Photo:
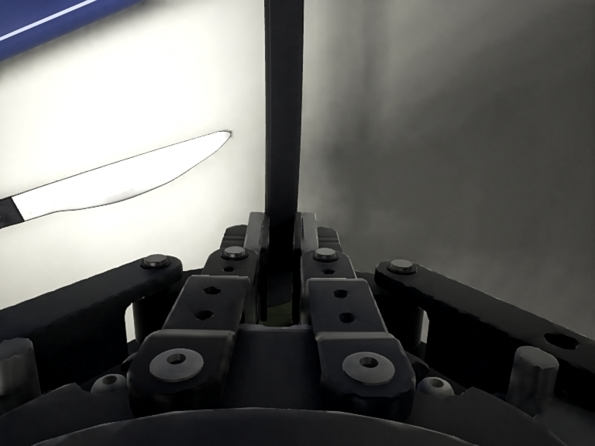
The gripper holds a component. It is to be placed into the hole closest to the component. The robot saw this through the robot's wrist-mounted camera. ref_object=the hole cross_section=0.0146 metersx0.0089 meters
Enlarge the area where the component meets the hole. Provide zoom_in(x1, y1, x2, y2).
zoom_in(220, 230, 360, 370)
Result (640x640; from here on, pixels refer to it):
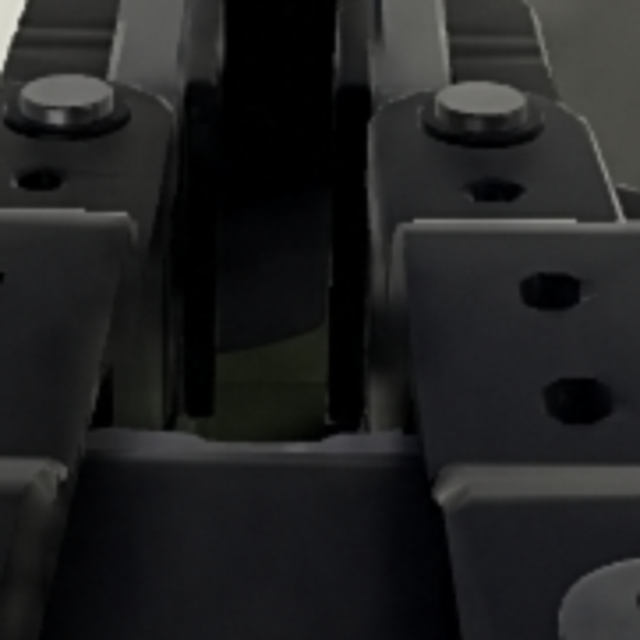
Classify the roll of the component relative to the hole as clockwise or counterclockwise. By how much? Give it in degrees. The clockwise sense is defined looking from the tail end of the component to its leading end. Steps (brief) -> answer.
Across its leading end, its midline runs from [202, 357] to [319, 330]
Matched to the hole, that would run from [197, 343] to [325, 344]
So it's rolled about 25° counterclockwise
So: counterclockwise, 25°
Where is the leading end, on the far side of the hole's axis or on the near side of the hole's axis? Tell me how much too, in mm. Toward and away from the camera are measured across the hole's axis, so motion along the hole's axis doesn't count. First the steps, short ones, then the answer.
Leading end at [261, 343], hole at [288, 412]
Gap along the axis ≈ 1.6 mm
Pushed straight in, it lands at [261, 362]
Its miss has a component of 50.4 px to the far side
Scale that way ≈ 6.94 px/mm
Offset = 50.4 / 6.94 = 7.3 mm
So: far side, 7.3 mm
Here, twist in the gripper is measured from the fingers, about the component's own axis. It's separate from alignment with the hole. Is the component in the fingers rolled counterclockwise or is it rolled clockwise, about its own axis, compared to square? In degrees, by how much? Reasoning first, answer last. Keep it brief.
Across its leading end, its midline runs from [202, 357] to [319, 330]
Square in the fingers, that would run from [197, 342] to [325, 344]
So it's rolled about 26° counterclockwise
So: counterclockwise, 26°
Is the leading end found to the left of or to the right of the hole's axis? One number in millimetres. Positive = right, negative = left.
-2.1
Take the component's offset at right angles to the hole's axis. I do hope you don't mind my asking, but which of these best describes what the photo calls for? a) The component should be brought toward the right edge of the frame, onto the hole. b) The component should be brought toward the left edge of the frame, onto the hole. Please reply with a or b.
a
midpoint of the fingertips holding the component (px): [282, 45]
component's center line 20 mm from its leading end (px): [264, 109]
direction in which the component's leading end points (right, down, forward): [-0.03, 0.93, 0.36]
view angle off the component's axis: 59°
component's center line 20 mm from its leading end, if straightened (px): [265, 108]
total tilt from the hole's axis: 1°
